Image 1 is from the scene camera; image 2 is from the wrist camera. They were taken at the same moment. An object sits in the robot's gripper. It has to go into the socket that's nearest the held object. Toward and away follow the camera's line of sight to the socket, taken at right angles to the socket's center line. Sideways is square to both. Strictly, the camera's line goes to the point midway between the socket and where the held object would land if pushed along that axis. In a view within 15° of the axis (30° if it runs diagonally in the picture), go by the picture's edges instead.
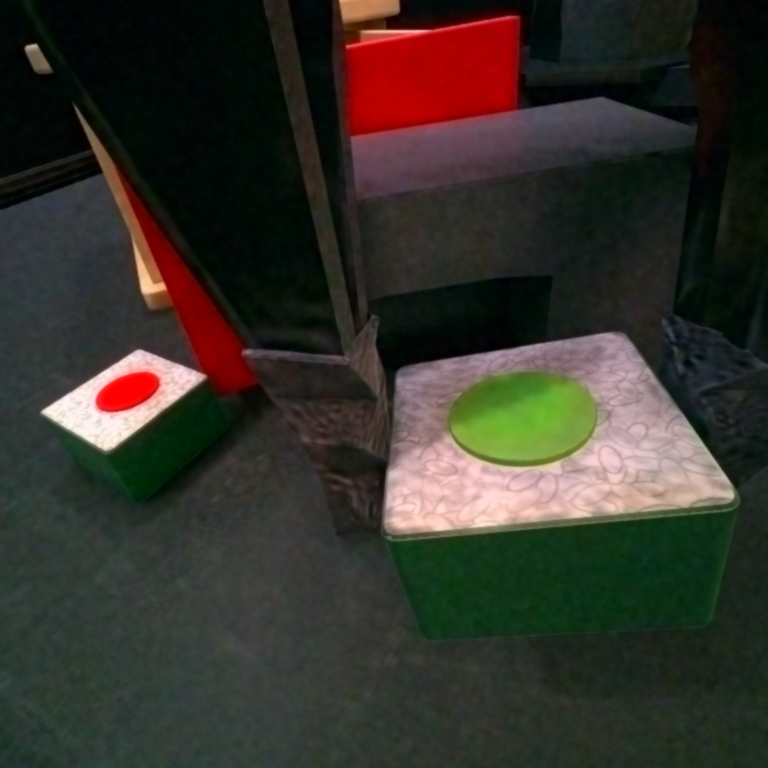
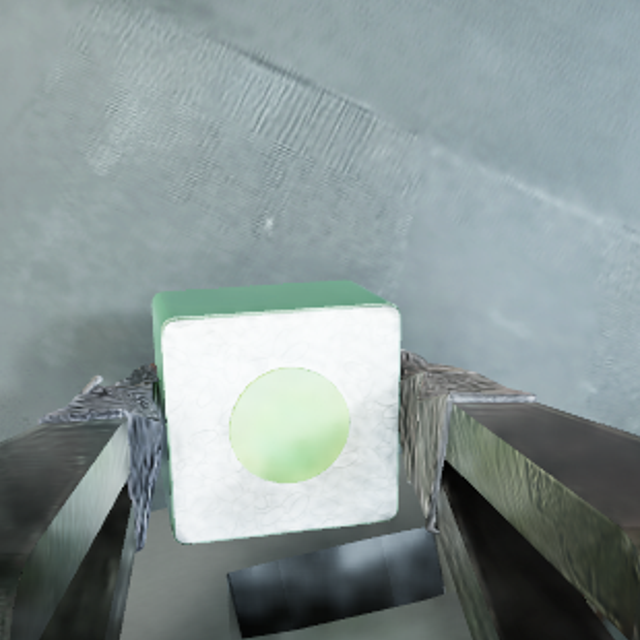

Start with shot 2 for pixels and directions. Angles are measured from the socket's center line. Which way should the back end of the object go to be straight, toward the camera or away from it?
Away from the camera, by 4°.
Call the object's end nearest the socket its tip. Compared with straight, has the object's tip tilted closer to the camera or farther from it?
Farther from the camera.
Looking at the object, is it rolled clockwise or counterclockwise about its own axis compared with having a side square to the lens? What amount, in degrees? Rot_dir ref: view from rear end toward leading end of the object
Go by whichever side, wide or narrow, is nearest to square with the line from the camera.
12 deg counterclockwise
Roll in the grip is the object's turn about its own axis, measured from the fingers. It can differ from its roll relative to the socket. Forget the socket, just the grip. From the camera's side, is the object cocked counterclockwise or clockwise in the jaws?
counterclockwise
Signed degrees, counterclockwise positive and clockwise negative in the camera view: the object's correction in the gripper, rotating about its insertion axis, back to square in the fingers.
-10°
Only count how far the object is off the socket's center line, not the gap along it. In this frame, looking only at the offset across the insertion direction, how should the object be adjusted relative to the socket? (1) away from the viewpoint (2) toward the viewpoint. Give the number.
2
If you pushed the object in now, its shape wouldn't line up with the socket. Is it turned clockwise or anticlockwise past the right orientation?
It's turned anticlockwise past it.
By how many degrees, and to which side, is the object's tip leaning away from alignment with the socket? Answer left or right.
10 degrees, left
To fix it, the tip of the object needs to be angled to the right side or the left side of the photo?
It needs to be angled to the right side.
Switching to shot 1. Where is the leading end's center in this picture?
(511, 399)
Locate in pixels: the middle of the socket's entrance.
(446, 346)
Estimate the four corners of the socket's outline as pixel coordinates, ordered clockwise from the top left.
(331, 305), (553, 268), (542, 381), (354, 413)
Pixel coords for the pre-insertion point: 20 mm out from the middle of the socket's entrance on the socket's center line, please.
(472, 412)
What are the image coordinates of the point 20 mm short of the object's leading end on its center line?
(531, 480)
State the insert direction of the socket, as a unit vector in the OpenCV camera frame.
[-0.12, -0.60, 0.79]
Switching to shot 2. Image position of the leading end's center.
(273, 505)
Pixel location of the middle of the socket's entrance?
(341, 579)
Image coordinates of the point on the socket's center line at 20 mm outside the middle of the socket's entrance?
(318, 471)
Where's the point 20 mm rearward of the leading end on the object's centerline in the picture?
(270, 396)
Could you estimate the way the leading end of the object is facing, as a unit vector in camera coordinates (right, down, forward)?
[0.04, 0.97, 0.25]
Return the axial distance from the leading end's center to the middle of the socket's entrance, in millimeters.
14.5
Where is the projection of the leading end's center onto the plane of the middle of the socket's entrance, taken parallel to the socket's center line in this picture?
(291, 581)
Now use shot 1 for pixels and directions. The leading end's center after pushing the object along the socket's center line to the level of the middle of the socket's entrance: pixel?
(488, 354)
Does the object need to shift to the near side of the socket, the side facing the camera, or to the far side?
near
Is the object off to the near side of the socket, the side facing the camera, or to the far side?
far
